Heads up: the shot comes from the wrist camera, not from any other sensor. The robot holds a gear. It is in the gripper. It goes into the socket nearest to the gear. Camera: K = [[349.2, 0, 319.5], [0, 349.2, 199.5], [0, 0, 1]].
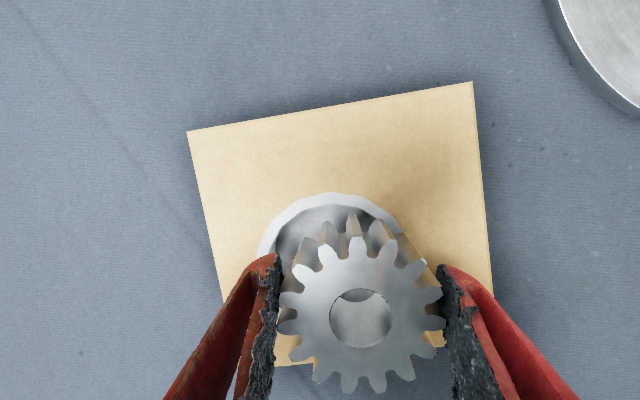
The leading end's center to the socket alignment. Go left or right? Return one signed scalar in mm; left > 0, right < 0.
7

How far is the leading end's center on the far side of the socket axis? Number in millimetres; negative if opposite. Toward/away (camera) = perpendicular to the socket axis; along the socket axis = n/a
2

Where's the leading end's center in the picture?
(355, 279)

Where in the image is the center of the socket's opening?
(333, 270)

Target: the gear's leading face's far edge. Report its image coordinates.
(359, 341)

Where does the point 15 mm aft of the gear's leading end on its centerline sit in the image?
(358, 300)

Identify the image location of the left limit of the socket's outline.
(266, 274)

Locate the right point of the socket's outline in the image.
(402, 267)

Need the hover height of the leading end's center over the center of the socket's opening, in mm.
2 mm

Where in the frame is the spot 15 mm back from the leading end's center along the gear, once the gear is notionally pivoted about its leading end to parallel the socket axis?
(358, 300)

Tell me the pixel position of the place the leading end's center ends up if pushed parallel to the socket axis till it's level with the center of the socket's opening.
(354, 276)

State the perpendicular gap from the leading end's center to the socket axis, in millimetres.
7 mm
